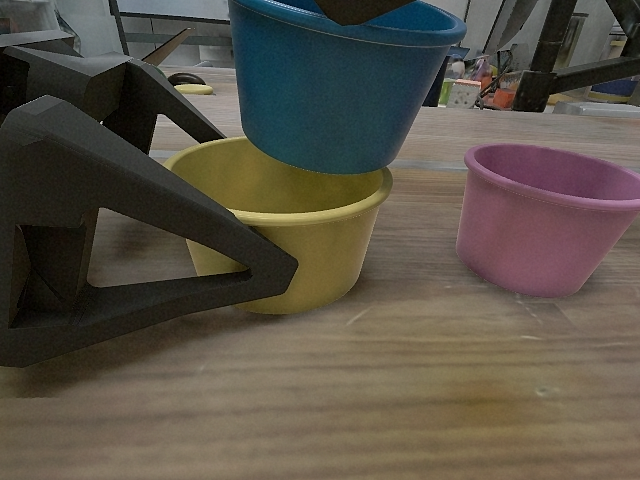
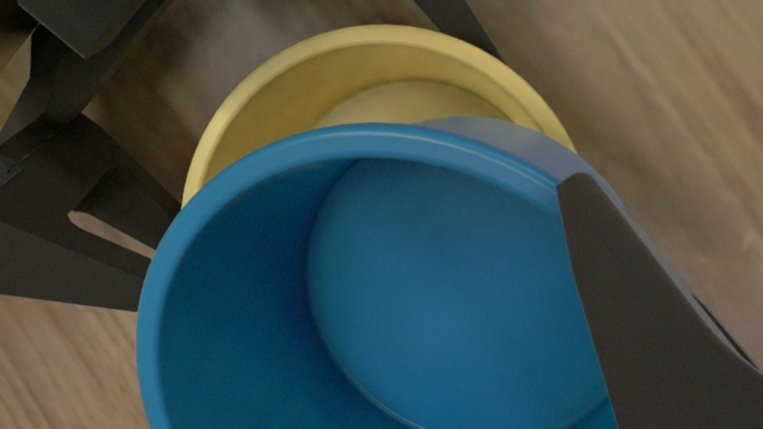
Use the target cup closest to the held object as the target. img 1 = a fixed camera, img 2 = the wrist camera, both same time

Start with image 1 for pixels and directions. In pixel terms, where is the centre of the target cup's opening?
[279, 165]
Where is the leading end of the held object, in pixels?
[321, 131]
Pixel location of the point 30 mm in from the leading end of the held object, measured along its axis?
[335, 55]
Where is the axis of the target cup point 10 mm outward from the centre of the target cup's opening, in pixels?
[279, 140]
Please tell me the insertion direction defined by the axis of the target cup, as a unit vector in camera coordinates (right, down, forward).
[-0.06, 0.85, 0.52]
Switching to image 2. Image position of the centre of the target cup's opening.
[374, 242]
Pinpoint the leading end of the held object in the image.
[468, 285]
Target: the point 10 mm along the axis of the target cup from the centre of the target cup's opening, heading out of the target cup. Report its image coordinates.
[363, 250]
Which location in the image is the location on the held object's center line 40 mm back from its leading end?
[408, 391]
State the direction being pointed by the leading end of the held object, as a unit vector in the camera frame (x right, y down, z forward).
[0.32, -0.30, 0.90]
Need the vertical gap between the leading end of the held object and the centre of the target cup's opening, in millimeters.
10.7 mm
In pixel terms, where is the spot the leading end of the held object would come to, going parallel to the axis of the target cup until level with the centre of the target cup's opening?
[473, 275]
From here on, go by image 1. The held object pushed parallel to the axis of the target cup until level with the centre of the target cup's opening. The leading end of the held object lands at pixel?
[320, 156]
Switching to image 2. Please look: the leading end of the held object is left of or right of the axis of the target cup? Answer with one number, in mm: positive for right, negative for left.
21.0
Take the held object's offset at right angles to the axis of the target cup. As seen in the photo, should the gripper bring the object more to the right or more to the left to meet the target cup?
It should bring it more to the left.
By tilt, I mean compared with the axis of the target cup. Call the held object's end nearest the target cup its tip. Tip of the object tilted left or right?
Right
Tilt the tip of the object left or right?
Left
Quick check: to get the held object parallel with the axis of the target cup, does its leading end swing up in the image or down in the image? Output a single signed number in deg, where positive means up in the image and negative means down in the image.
-11
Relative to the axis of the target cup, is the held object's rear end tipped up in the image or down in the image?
down
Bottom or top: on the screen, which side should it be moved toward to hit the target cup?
top
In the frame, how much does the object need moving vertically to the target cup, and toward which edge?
6.0 mm, toward the top edge
